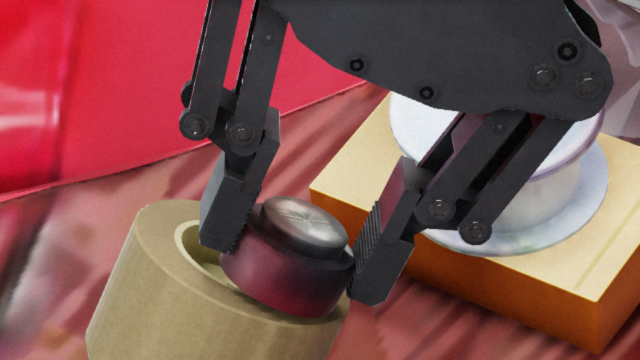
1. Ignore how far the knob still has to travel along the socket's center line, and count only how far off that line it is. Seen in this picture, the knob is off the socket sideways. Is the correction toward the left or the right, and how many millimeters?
Toward the left, 9.0 mm
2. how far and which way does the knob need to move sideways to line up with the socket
9.0 mm left
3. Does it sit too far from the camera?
No.
